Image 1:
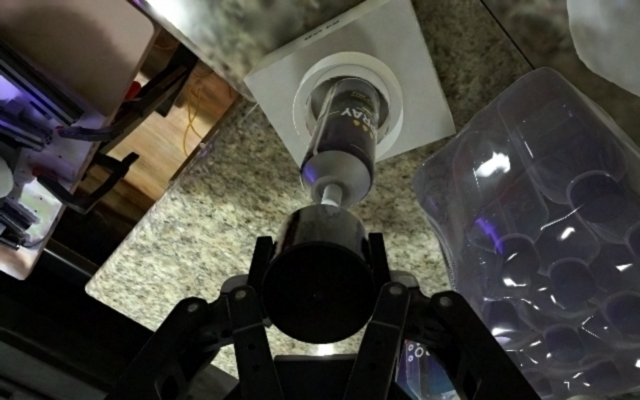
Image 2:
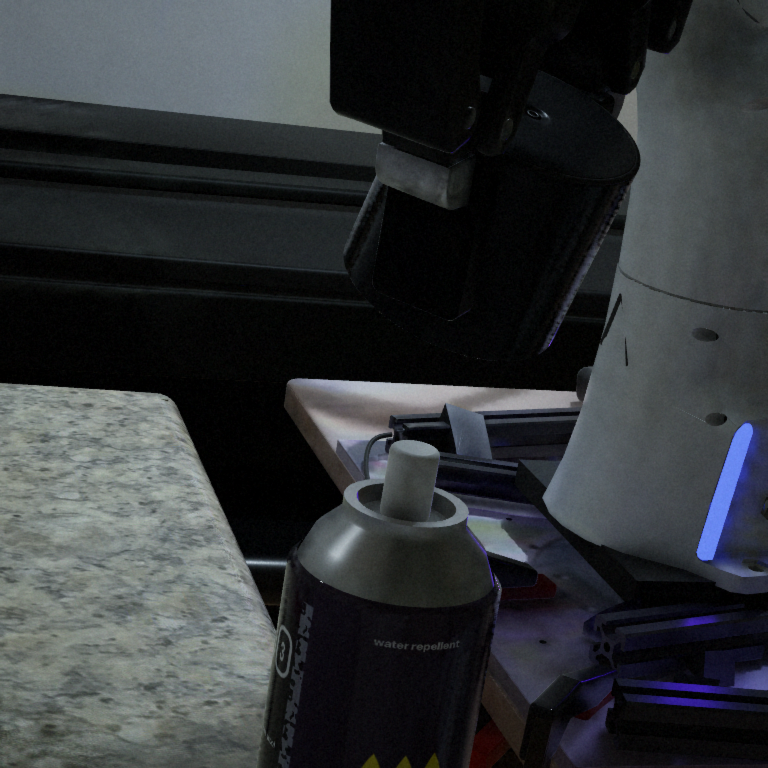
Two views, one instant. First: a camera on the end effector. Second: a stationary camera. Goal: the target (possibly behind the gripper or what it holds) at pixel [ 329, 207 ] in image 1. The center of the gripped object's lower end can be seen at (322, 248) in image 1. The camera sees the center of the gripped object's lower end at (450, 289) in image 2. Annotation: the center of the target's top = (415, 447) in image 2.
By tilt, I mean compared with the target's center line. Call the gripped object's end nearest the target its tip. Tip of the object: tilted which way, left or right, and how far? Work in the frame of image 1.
3° to the left
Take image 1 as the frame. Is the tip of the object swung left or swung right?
It's swung left.
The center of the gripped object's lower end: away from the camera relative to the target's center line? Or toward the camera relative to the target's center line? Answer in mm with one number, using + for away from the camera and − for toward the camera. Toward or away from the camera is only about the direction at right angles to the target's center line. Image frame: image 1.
-2.6
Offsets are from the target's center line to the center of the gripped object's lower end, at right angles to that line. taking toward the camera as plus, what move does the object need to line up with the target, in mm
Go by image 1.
-2.6 mm
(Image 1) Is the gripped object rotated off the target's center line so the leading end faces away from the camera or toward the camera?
away
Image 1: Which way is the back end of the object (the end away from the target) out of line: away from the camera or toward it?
Toward it
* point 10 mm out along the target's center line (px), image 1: (327, 217)
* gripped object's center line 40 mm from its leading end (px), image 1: (319, 287)
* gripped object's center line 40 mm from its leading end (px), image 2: (519, 143)
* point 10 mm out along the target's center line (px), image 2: (422, 407)
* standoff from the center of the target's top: 39.4 mm
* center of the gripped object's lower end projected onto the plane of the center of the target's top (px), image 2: (422, 451)
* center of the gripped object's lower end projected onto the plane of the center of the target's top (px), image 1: (331, 204)
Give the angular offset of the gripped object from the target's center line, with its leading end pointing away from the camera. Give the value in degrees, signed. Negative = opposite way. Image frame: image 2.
15
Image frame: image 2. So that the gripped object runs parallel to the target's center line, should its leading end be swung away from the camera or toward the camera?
toward
